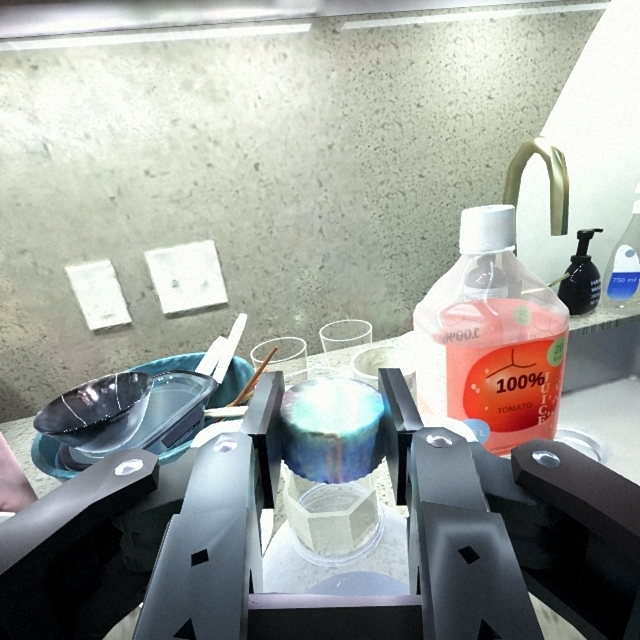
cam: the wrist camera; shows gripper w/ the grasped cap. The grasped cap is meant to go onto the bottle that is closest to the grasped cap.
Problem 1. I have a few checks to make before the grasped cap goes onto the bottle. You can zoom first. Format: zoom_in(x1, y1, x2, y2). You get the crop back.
zoom_in(210, 380, 430, 600)
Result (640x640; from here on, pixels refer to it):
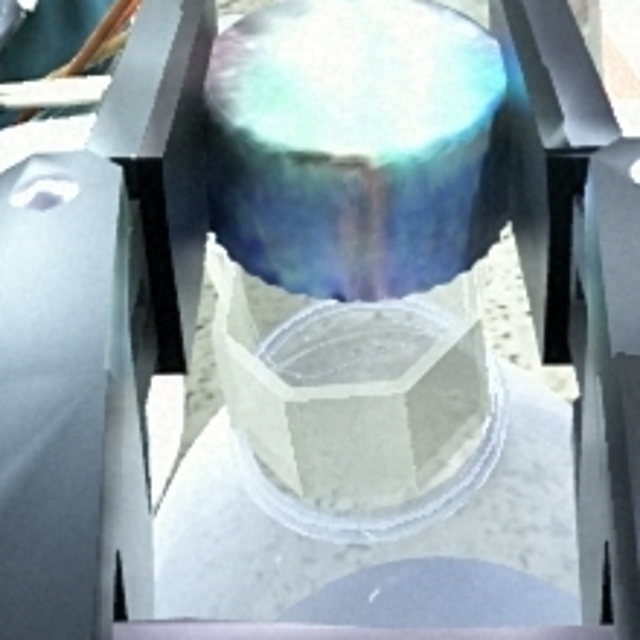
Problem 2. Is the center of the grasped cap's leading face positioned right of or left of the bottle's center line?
Right
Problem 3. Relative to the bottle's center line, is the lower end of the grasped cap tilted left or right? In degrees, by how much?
Left, 6°
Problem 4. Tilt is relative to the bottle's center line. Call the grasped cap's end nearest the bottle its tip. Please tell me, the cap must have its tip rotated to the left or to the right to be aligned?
To the right.
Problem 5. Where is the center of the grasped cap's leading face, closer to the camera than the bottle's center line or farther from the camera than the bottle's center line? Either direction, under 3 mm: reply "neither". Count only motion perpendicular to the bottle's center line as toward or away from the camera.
Farther
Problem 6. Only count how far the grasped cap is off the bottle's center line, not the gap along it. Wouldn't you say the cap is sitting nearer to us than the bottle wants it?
No
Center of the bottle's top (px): [346, 284]
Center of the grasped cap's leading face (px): [356, 188]
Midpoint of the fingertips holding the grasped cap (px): [353, 46]
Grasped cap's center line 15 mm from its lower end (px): [353, 69]
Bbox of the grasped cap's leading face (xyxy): [202, 100, 510, 305]
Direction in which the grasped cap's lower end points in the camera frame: [0.03, 0.95, 0.32]
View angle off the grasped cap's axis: 52°
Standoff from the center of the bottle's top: 3.4 mm
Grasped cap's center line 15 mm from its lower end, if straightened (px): [338, 72]
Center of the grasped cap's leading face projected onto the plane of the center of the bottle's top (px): [359, 213]
